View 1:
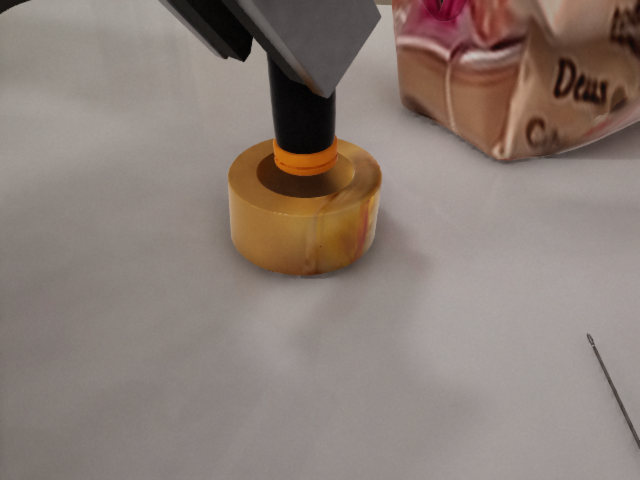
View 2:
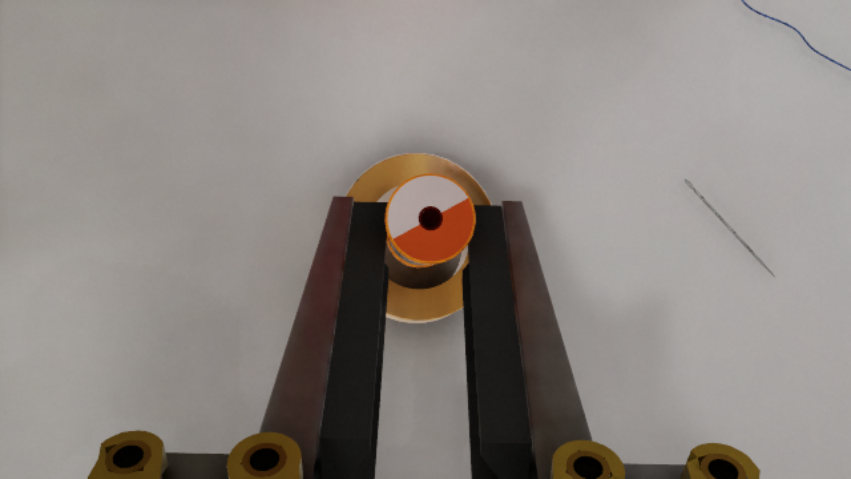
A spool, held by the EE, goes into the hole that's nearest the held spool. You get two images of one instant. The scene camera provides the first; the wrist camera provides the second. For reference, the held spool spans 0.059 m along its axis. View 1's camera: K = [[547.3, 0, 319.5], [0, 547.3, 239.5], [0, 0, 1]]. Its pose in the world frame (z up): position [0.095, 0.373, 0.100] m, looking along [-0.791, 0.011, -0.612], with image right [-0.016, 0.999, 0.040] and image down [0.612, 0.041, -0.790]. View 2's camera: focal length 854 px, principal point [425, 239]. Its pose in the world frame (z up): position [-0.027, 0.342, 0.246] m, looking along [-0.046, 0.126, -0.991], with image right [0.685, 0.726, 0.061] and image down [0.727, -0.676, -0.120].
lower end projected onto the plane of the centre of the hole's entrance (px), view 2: [418, 235]
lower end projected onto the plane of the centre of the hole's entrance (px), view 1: [305, 171]
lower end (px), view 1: [306, 159]
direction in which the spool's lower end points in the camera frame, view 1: [0.02, 0.76, 0.64]
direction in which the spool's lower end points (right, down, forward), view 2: [-0.04, 0.05, 1.00]
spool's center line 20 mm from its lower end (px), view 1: [303, 92]
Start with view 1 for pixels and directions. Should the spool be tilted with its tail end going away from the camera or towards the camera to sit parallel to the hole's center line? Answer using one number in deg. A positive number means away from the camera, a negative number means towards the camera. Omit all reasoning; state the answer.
2
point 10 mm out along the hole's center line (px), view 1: [306, 138]
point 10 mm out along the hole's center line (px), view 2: [419, 230]
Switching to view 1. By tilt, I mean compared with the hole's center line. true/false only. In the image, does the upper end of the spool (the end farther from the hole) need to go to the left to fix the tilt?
false
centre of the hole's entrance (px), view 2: [417, 235]
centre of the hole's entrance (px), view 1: [305, 170]
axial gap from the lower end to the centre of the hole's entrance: 3.8 mm
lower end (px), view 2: [419, 234]
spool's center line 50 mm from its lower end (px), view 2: [428, 221]
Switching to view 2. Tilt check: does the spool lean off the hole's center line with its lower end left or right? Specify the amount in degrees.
right, 1°
